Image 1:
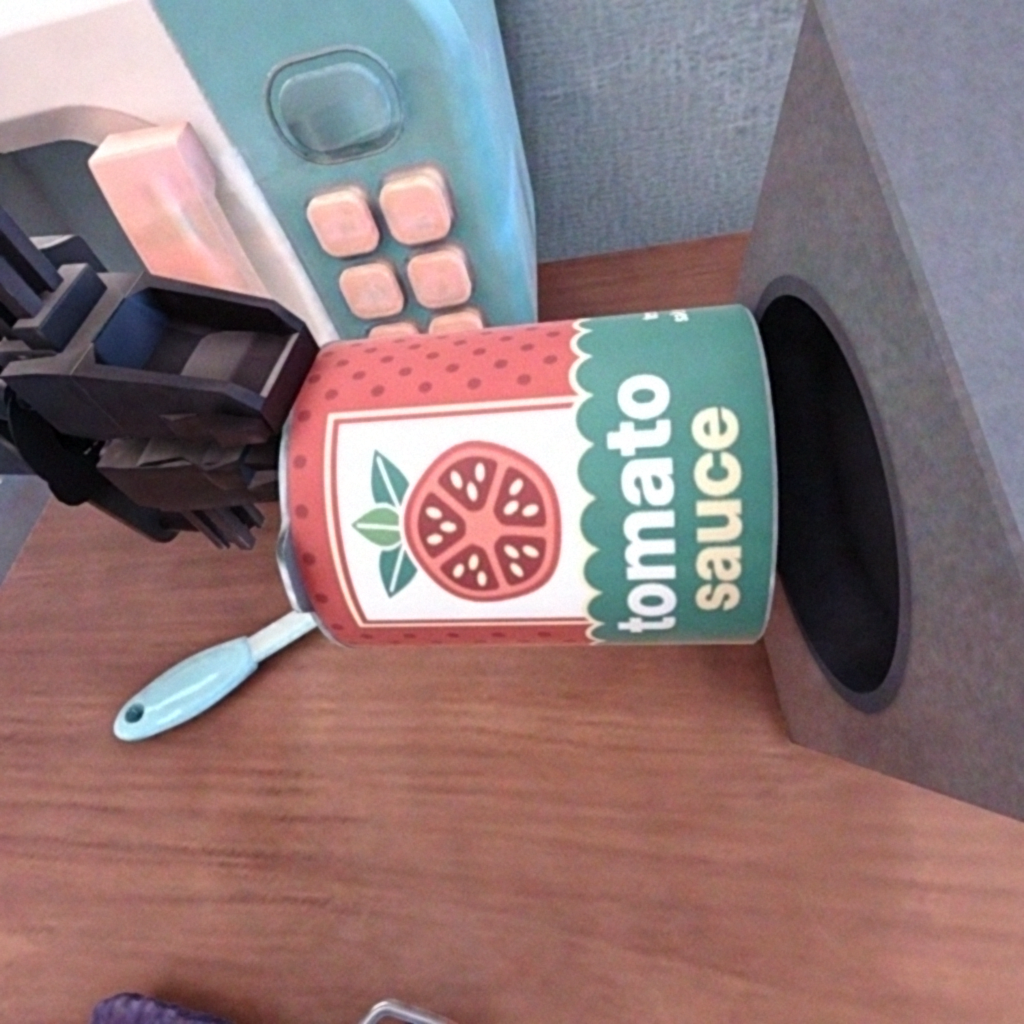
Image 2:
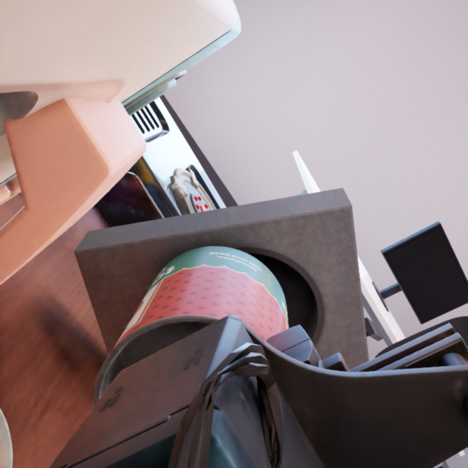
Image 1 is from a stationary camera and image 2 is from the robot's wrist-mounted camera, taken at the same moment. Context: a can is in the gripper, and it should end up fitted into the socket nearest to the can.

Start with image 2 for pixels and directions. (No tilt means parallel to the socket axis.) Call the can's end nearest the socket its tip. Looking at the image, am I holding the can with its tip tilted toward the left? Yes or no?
No
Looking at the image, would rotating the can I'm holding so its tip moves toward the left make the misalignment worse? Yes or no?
No
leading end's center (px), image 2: (216, 312)
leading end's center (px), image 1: (744, 475)
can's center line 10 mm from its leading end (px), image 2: (214, 321)
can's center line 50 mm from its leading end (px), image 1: (496, 488)
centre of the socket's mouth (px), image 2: (246, 317)
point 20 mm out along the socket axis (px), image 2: (246, 341)
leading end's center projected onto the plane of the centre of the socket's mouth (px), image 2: (217, 305)
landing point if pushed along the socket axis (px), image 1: (779, 468)
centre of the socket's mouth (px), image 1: (807, 494)
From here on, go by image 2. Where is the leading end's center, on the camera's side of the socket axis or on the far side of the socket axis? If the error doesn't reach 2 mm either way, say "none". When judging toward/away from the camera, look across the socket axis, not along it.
camera's side
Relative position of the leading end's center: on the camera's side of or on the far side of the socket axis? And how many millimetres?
camera's side, 6 mm
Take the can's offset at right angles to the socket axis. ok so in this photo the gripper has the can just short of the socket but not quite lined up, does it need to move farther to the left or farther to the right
farther to the right
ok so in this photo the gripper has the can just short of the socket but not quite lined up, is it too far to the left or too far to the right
too far to the left
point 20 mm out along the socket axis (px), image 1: (691, 515)
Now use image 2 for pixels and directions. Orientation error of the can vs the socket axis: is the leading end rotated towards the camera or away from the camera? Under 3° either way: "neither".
away
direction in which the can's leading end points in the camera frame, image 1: [0.98, -0.04, -0.18]
